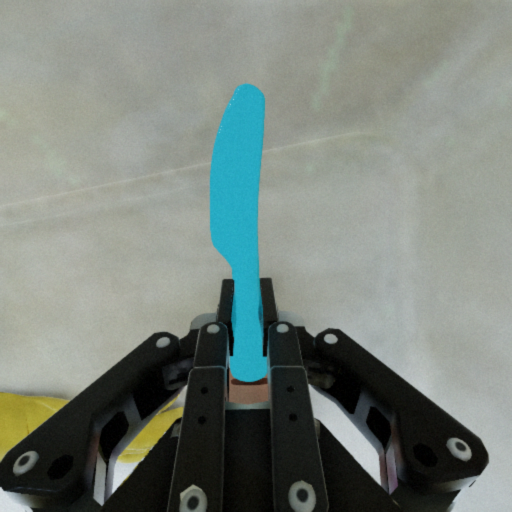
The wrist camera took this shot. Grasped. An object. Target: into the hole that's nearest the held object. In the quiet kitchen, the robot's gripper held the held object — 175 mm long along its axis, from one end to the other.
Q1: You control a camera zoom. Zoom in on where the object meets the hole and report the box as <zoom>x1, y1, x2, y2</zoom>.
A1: <zoom>170, 220, 350, 400</zoom>
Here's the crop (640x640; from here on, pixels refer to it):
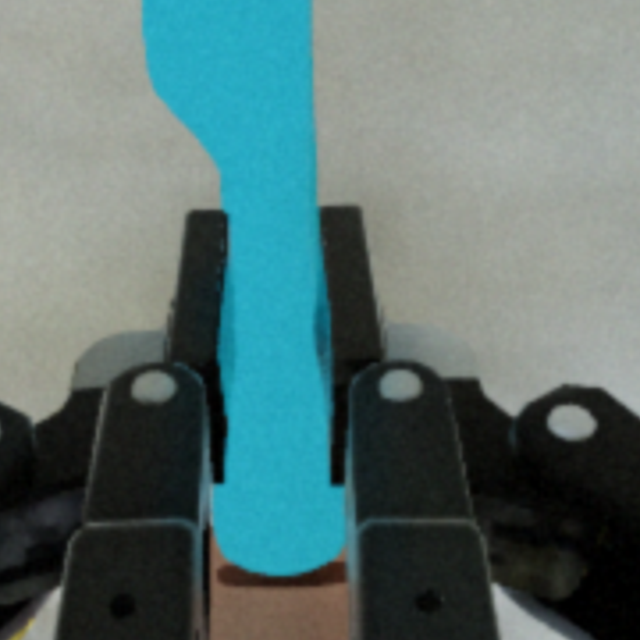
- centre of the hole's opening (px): [285, 575]
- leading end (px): [282, 566]
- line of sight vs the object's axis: 36°
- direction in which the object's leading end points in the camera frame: [0.01, 0.87, 0.50]
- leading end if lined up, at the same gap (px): [284, 555]
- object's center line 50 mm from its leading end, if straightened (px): [276, 336]
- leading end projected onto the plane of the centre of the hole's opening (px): [283, 586]
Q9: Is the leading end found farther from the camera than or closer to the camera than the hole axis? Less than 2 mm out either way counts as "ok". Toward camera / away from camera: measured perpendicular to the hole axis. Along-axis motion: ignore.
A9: closer
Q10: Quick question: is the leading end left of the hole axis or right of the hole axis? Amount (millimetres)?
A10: 0 mm
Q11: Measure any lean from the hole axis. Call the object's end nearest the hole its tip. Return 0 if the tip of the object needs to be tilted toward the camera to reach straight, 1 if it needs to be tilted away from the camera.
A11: 0
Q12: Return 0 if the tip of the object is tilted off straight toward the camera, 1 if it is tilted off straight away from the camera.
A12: 1
